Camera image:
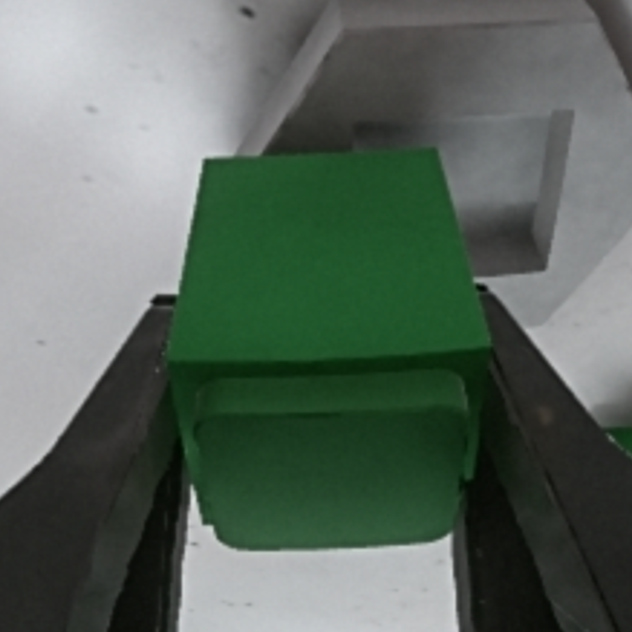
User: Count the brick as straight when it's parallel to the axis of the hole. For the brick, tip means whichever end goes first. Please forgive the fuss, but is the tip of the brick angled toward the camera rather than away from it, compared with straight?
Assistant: No
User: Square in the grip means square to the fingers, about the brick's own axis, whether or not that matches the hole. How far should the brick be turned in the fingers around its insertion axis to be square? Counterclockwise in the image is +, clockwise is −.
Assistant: -2.3°
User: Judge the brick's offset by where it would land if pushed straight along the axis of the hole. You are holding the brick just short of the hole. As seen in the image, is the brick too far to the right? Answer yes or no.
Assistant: No
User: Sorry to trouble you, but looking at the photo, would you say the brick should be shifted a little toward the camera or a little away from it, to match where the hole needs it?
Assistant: away
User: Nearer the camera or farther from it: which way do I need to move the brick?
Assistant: Farther from it.
